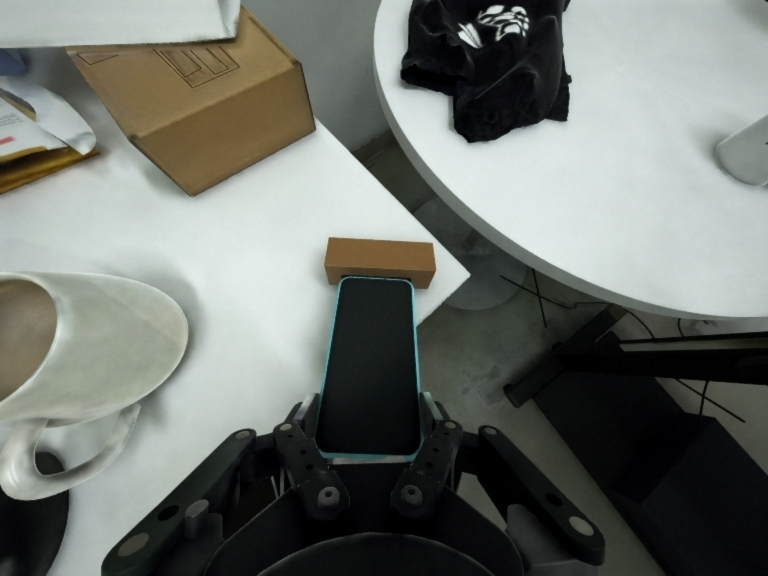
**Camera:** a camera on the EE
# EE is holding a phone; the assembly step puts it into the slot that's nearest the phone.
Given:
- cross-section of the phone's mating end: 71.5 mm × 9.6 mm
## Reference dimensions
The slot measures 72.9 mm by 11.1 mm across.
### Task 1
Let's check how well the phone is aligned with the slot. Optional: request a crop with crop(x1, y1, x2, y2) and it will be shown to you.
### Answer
crop(240, 190, 500, 450)
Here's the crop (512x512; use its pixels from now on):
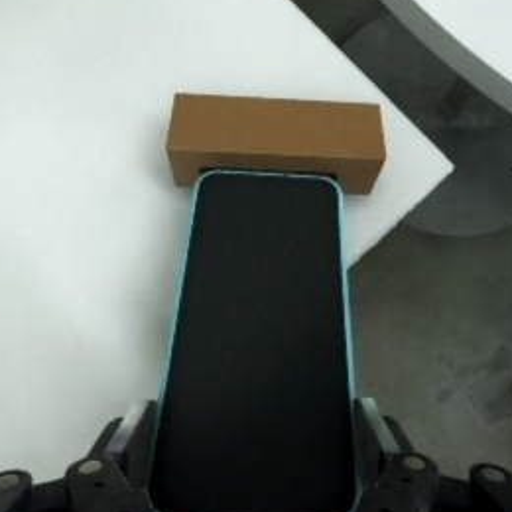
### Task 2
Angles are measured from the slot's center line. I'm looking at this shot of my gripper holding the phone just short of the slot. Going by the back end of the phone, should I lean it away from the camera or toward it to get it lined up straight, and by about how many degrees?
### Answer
Away from the camera, 5°
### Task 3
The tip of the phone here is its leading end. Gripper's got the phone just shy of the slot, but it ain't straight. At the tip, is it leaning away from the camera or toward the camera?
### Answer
Away
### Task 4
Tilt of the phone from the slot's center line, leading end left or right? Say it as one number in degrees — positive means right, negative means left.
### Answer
1
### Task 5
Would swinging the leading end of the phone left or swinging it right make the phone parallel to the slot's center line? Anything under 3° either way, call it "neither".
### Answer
neither
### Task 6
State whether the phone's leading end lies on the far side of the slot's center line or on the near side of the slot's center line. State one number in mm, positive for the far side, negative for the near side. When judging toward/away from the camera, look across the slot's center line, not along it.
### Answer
-11
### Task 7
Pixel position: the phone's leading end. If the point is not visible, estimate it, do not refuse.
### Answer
(269, 176)
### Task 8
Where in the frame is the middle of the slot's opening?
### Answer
(268, 175)
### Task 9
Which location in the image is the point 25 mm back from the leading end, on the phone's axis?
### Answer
(267, 218)
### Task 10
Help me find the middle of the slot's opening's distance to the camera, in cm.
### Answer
24.3 cm
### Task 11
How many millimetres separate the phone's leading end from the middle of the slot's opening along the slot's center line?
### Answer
7 mm
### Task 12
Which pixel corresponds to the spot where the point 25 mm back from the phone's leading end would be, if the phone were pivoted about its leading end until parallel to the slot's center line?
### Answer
(267, 221)
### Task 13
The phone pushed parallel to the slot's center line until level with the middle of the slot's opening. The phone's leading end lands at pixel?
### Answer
(269, 164)
